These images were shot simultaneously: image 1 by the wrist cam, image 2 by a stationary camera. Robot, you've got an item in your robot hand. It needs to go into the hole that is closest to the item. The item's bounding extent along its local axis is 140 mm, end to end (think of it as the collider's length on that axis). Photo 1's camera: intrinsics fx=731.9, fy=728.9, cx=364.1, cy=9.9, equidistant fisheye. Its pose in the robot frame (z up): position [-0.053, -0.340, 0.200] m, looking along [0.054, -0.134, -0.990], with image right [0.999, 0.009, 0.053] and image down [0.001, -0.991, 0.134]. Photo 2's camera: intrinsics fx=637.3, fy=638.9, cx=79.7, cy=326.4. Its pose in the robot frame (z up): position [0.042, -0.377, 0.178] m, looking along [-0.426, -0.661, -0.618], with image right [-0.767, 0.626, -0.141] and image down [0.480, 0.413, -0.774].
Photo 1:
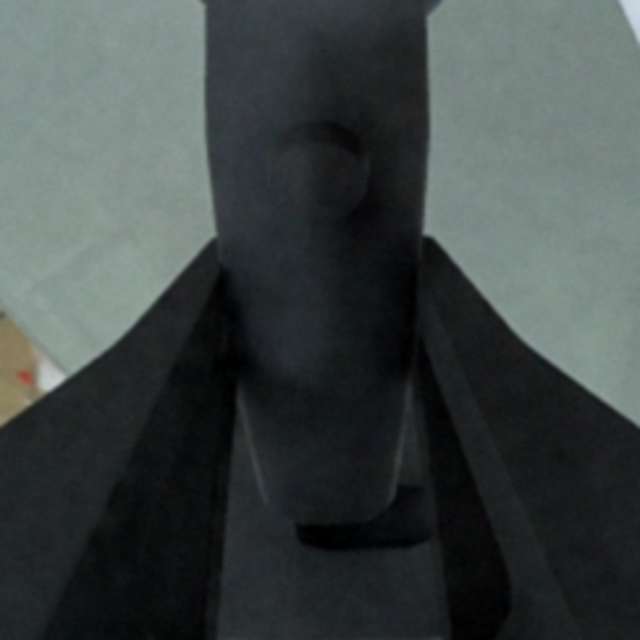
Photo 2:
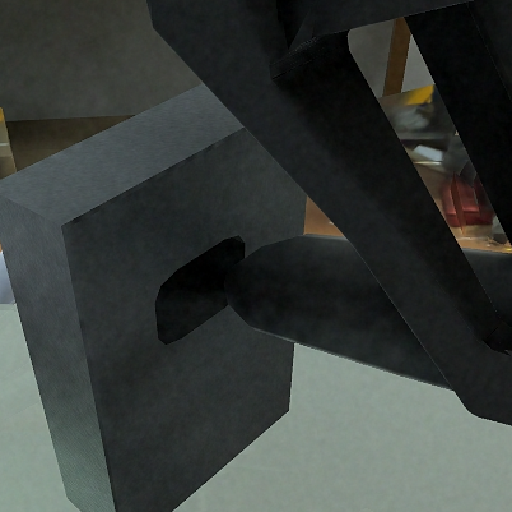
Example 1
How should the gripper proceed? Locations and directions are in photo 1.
Tilt the item's back end 14° farther from the camera, pivoting on its leading end. Shift the item 7.3 mm right and 3.8 mm farther from the camera. Then slide it straight in.
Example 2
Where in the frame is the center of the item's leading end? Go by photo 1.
(328,503)
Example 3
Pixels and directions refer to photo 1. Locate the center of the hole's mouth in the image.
(365,516)
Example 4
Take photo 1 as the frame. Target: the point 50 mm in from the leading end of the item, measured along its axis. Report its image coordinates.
(323,343)
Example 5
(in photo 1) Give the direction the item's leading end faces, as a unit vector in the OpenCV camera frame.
[-0.02, 0.93, 0.36]
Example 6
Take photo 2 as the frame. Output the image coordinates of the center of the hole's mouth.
(202,290)
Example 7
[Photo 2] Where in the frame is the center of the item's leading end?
(251,275)
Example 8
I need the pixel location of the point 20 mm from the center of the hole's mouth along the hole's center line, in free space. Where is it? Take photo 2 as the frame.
(274,325)
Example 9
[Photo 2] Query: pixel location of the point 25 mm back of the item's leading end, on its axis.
(354,295)
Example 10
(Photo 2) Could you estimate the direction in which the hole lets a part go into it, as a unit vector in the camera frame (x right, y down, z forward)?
[-0.63, -0.41, 0.66]
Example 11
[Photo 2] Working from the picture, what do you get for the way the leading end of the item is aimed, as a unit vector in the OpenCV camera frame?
[-0.58, -0.22, 0.79]
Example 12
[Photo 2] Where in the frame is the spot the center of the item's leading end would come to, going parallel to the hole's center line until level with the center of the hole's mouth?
(224,262)
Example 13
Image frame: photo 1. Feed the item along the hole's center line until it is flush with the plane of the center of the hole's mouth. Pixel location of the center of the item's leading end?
(329,528)
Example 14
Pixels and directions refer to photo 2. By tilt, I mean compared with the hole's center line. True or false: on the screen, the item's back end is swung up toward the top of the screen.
True
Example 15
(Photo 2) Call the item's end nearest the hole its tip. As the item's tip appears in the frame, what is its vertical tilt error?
Tip tilted down
